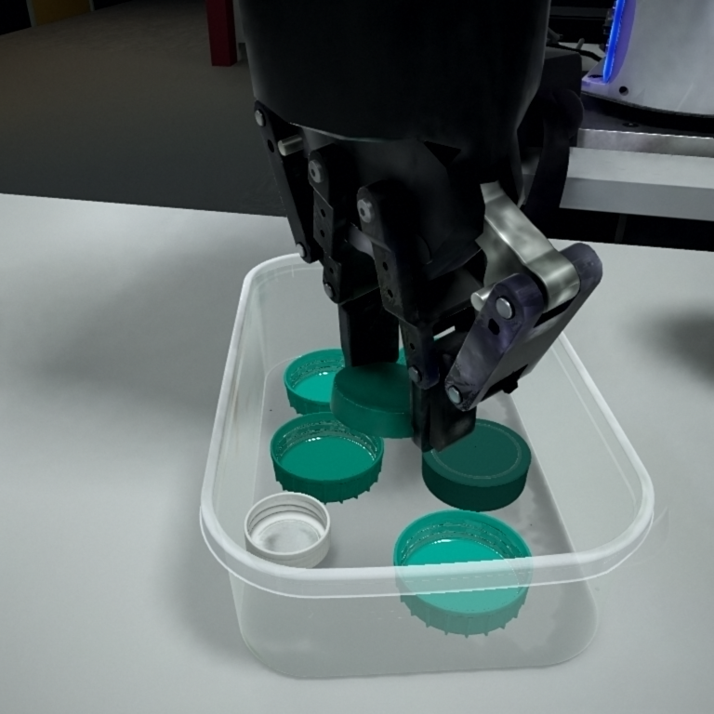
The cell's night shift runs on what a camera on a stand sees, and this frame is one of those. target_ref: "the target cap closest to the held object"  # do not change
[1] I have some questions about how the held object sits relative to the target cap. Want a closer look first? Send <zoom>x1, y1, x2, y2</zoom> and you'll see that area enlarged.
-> <zoom>190, 280, 580, 670</zoom>
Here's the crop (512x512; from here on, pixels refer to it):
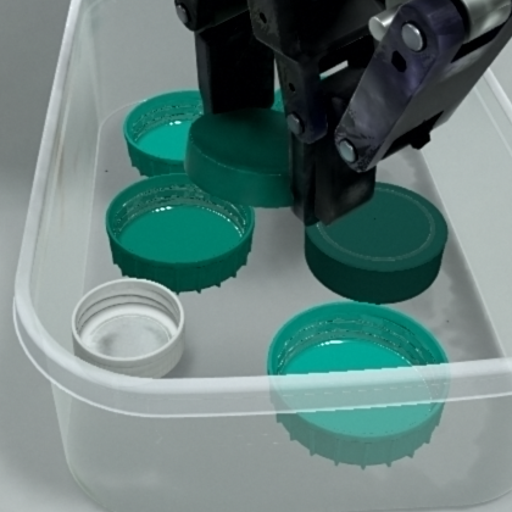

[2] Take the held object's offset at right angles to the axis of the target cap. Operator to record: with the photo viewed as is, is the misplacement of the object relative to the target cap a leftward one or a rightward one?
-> Rightward

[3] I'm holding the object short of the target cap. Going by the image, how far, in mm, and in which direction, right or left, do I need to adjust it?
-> 21 mm, left
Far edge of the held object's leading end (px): (253, 136)
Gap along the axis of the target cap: 4 mm
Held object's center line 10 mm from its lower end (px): (260, 139)

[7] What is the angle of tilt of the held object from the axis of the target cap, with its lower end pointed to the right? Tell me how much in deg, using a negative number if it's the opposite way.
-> -5.9

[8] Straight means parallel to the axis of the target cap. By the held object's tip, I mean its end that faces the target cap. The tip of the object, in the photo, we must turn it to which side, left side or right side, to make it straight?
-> right
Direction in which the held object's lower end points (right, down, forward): [-0.11, 0.90, 0.43]
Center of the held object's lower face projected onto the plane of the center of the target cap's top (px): (255, 182)

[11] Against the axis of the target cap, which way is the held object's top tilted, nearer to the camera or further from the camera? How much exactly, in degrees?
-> 5.6° further
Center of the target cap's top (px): (180, 214)
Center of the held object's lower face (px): (256, 170)

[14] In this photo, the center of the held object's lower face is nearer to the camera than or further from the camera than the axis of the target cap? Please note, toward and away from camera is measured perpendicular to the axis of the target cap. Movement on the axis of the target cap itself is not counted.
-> Further

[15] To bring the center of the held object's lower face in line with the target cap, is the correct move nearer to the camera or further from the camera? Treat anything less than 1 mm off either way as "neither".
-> Nearer
